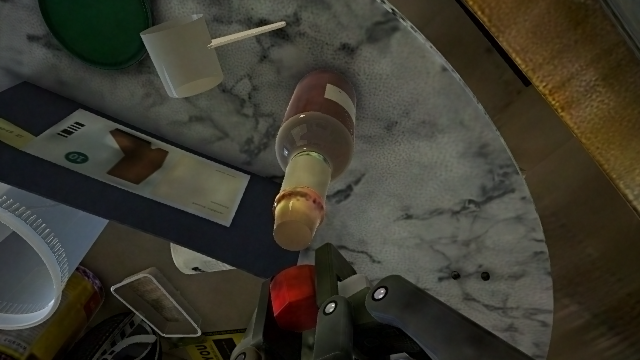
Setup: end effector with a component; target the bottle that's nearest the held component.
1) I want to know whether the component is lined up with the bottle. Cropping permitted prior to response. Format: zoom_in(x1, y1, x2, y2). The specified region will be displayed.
zoom_in(230, 180, 380, 330)
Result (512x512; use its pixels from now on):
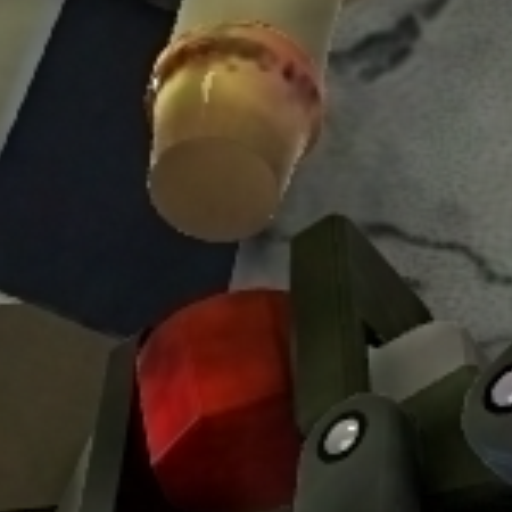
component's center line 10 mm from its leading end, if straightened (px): [225, 417]
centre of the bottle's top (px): [214, 190]
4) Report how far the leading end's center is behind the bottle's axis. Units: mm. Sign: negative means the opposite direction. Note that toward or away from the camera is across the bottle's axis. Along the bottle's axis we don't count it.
1.3
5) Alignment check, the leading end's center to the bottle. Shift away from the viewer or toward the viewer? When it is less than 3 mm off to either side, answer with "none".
none
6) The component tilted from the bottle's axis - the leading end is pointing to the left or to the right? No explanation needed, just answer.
left
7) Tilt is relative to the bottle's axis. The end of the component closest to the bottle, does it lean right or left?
It leans left.
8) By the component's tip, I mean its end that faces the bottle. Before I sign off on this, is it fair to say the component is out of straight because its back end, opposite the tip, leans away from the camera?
Yes
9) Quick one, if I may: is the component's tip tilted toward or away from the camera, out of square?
Toward
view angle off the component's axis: 56 degrees
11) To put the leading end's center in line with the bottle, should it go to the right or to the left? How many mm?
left, 7.3 mm
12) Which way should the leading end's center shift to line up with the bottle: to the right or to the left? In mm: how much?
left, 7.3 mm
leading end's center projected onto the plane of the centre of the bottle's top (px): [265, 209]
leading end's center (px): [238, 353]
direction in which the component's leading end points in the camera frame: [-0.22, -0.65, 0.72]
